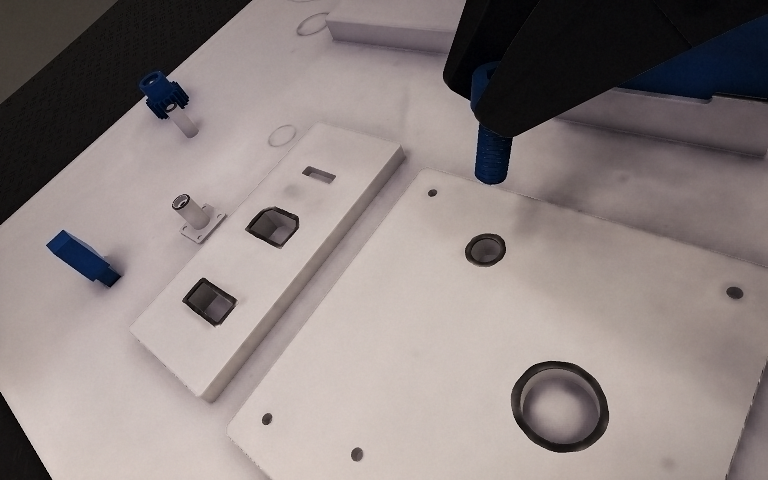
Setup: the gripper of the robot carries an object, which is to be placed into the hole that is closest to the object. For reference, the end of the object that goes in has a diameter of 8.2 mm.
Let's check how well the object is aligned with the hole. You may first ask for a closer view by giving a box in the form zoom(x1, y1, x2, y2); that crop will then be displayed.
zoom(390, 100, 570, 280)
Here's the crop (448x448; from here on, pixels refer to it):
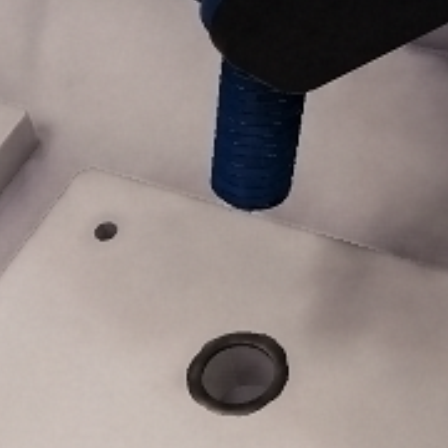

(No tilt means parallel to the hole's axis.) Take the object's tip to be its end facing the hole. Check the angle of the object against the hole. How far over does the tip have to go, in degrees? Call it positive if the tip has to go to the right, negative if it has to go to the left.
+14°

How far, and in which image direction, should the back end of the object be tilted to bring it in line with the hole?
14° to the left

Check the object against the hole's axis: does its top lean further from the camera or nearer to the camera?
Further

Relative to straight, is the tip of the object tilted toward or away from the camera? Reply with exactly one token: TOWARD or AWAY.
TOWARD

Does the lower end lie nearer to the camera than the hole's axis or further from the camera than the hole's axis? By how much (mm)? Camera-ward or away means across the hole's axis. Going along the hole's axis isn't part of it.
Further, 1.8 mm

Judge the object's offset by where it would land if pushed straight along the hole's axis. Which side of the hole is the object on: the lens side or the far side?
the far side
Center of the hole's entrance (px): (237, 372)
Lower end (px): (250, 186)
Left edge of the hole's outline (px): (201, 380)
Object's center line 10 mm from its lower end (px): (260, 107)
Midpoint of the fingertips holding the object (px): (218, 32)
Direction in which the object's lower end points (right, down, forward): [0.08, 0.67, 0.74]
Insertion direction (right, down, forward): [0.31, 0.56, 0.76]
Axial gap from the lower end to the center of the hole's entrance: 30.2 mm
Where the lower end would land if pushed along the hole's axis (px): (283, 350)
